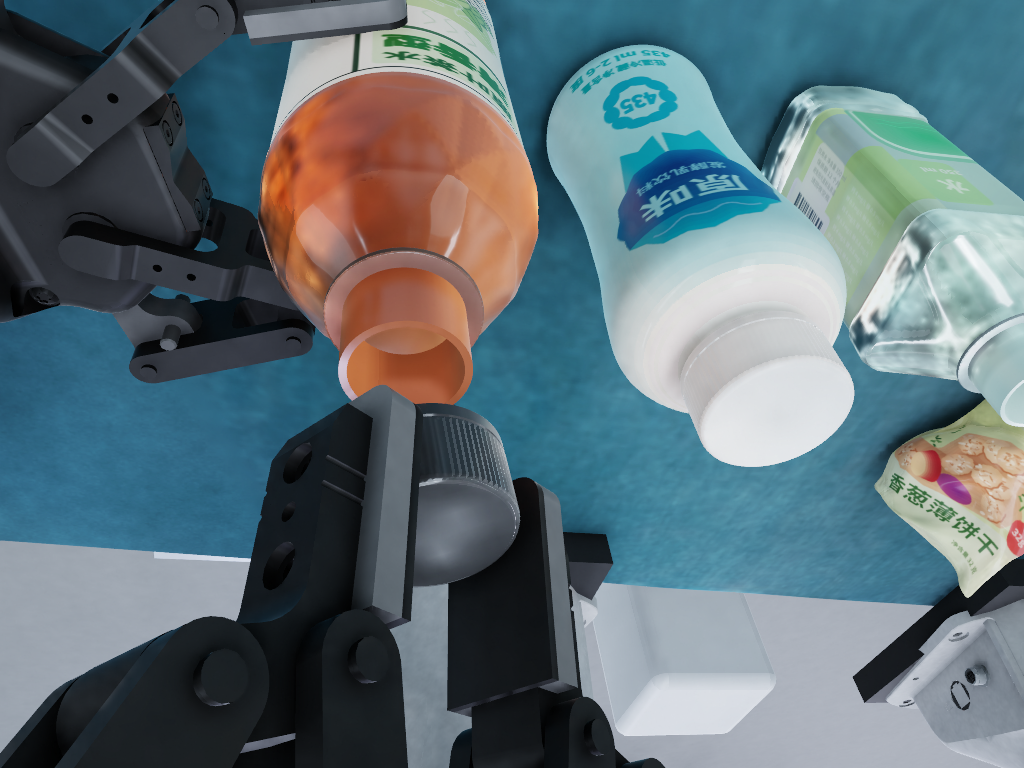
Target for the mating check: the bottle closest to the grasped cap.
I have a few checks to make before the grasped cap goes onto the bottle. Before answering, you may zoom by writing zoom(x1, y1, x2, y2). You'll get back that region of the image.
zoom(220, 210, 610, 600)
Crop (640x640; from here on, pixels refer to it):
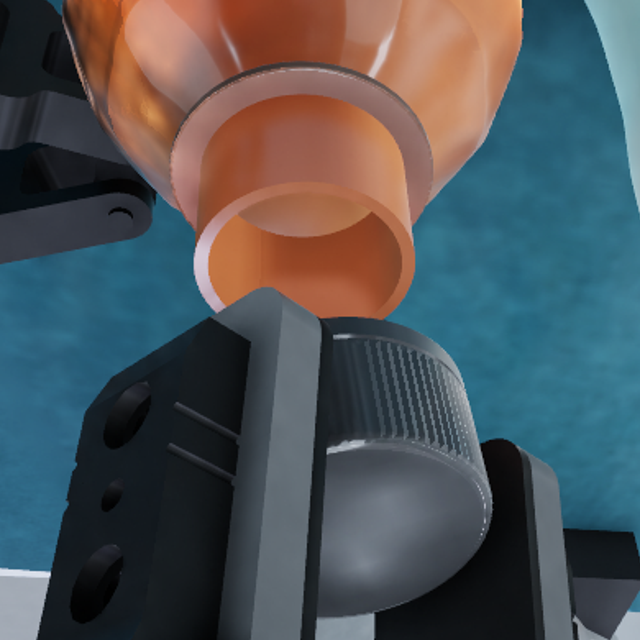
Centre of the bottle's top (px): (306, 268)
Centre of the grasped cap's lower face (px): (331, 414)
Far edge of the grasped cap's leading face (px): (334, 499)
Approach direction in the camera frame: [-0.12, -0.69, 0.72]
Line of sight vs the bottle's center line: 42.6°
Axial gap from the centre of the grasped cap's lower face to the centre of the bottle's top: 1.46 cm
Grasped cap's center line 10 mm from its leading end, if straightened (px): (335, 486)
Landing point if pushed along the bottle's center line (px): (327, 320)
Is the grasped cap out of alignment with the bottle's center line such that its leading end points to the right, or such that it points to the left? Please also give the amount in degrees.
Left, 4.5°
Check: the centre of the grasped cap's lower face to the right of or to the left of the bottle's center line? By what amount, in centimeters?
Right, 0.23 cm
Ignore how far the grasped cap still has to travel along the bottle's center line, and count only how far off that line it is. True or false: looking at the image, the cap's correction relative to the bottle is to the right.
False
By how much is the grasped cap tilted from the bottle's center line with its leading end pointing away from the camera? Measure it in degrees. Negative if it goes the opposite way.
1.5
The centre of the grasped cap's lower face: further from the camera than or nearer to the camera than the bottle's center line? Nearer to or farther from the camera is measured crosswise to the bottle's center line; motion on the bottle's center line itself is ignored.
Further
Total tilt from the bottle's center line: 4.7°
